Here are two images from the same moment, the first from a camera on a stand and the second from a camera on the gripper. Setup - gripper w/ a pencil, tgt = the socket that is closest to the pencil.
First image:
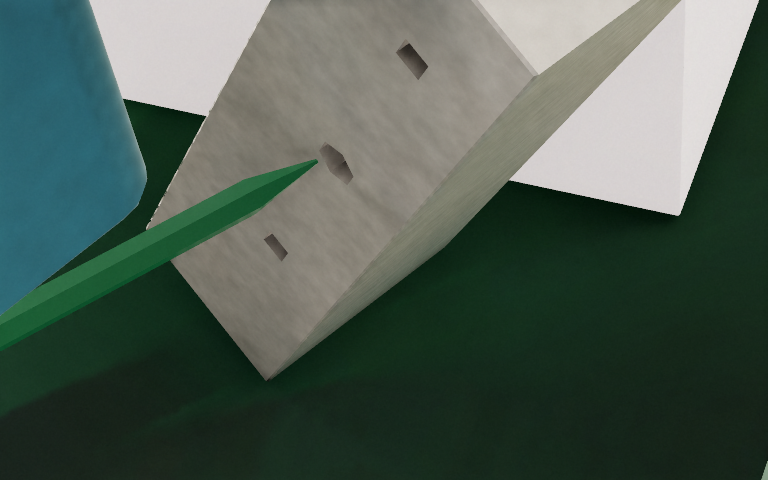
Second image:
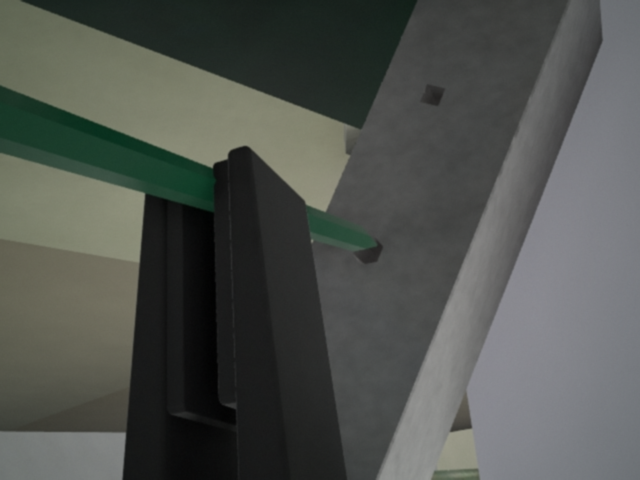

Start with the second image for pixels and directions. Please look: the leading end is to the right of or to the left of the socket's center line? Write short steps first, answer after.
Leading end at (375, 244), socket at (367, 249)
Gap along the axis ≈ 2.1 mm
Pushed straight in, it lands at (378, 246)
Its miss has a component of 10.9 px right
Scale that way ≈ 3.22 px/mm
Offset = 10.9 / 3.22 = 3.4 mm
=> Right
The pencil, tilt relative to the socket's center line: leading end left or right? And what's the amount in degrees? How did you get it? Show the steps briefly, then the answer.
Leading end at (375, 244)
50 mm back along its center line: (315, 224)
If it were straight, that would be at (312, 184)
The difference has a component of 1.3 px right
At about 3.98 px/mm, that's 1.3 / 3.98 = 0.3 mm
Its back end leans asin(0.3 / 50) = 0° that way
=> 0°
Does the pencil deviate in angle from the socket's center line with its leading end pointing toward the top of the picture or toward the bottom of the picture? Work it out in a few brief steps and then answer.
Leading end at (375, 244)
50 mm back along its center line: (315, 224)
If it were straight, that would be at (312, 184)
The difference has a component of 39.3 px toward the bottom of the picture
At about 3.97 px/mm, that's 39.3 / 3.97 = 9.9 mm
Its back end leans asin(9.9 / 50) = 11° that way, so its leading end points toward the top of the picture
=> Up
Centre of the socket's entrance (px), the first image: (336, 163)
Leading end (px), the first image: (316, 161)
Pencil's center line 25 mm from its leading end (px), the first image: (217, 214)
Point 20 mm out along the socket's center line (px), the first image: (257, 220)
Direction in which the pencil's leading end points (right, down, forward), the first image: [0.73, -0.42, 0.55]
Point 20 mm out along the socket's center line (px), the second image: (344, 229)
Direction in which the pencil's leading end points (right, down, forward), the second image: [0.35, 0.10, 0.93]
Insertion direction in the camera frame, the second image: [0.37, 0.29, 0.88]
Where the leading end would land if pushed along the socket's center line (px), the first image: (324, 155)
